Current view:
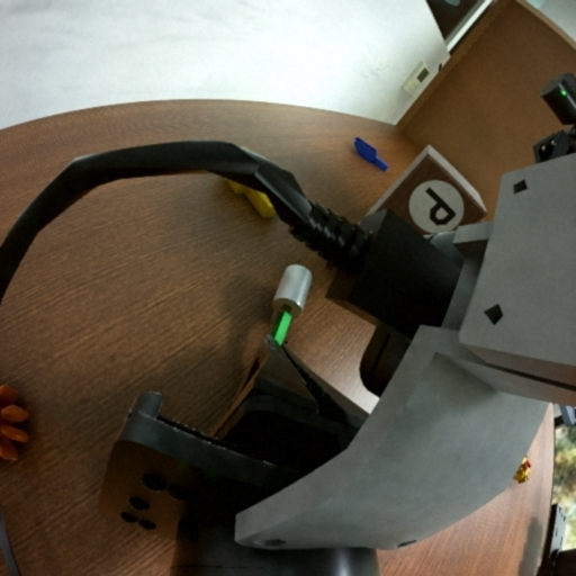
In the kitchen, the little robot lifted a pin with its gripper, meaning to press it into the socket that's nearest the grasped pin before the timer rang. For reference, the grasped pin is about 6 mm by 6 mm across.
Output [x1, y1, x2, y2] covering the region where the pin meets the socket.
[210, 270, 330, 390]
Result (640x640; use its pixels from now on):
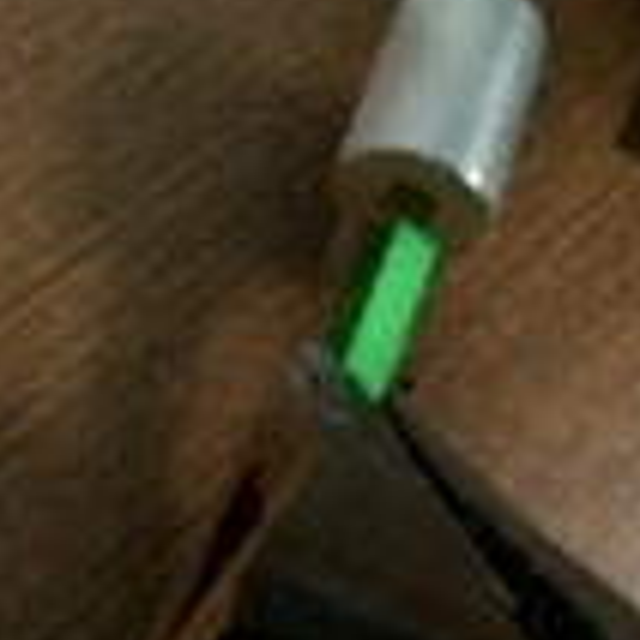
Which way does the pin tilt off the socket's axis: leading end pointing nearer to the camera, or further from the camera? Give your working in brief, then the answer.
Leading end at (406, 224)
10 mm back along its center line: (379, 296)
If it were straight, that would be at (383, 293)
The difference has a component of 4.7 px further from the camera
At about 5.3 px/mm, that's 4.7 / 5.3 = 0.9 mm
Its rear end leans asin(0.9 / 10) = 5° that way, so its leading end points nearer to the camera
Final answer: Nearer
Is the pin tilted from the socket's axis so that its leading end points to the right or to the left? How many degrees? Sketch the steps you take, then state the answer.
Leading end at (406, 224)
10 mm back along its center line: (379, 296)
If it were straight, that would be at (383, 293)
The difference has a component of 2.8 px to the left
At about 9.3 px/mm, that's 2.8 / 9.3 = 0.3 mm
Its rear end leans asin(0.3 / 10) = 2° that way, so its leading end points to the right
Final answer: 2° right
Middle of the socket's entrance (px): (410, 204)
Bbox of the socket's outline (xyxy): [370, 174, 452, 233]
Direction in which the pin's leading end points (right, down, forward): [0.29, -0.74, 0.61]
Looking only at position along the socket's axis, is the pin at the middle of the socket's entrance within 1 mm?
Yes
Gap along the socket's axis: 0.2 mm
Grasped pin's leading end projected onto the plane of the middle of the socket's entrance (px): (407, 222)
